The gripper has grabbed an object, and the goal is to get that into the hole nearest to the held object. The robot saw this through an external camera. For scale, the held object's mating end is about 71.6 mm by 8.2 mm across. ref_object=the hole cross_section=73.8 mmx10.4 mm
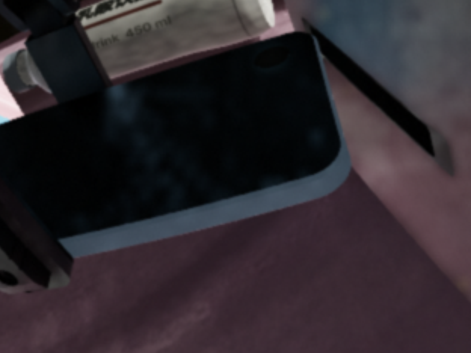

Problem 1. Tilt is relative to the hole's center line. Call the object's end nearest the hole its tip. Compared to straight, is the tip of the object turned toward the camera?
Yes
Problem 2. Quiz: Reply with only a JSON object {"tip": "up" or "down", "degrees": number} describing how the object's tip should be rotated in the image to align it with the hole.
{"tip": "up", "degrees": 10}
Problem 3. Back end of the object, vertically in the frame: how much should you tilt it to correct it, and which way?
10°, down
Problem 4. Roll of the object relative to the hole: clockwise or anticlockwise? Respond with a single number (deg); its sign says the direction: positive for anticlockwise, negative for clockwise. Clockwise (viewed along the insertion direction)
-3
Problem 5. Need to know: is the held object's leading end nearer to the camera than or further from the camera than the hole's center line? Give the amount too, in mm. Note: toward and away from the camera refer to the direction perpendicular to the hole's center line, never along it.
3.9 mm further
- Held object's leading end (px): (331, 91)
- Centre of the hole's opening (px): (360, 80)
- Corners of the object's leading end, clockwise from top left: (314, 30), (320, 50), (356, 174), (348, 151)
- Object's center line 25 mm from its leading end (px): (249, 115)
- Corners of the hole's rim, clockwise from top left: (308, 24), (428, 127), (436, 159), (317, 49)
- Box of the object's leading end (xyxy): [314, 30, 356, 174]
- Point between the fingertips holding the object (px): (74, 183)
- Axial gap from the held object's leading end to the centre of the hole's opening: 8.2 mm
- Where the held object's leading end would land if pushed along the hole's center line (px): (356, 79)
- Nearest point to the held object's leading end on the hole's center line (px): (335, 92)
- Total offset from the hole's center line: 4.0 mm
